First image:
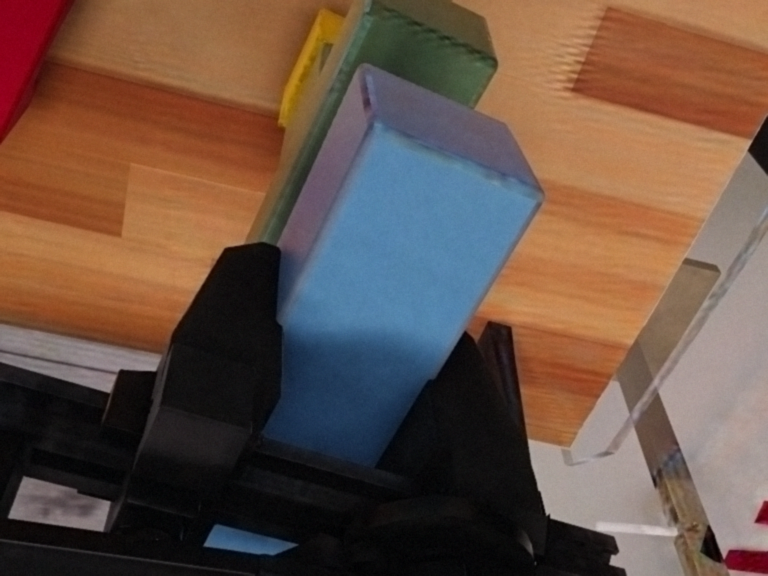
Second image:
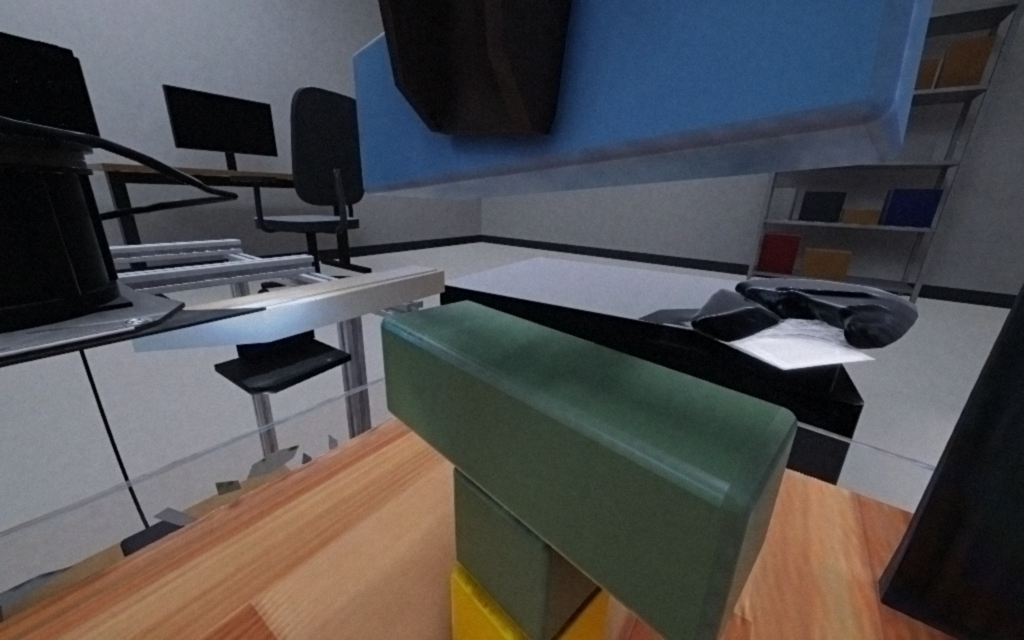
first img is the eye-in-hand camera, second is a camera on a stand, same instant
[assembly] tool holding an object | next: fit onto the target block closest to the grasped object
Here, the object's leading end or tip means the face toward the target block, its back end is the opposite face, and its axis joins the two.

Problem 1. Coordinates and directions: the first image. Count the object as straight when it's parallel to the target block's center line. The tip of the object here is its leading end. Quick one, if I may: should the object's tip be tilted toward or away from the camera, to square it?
Toward

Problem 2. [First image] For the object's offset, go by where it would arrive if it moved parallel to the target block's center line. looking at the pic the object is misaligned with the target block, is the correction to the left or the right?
to the right

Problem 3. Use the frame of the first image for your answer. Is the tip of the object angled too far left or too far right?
Too far left
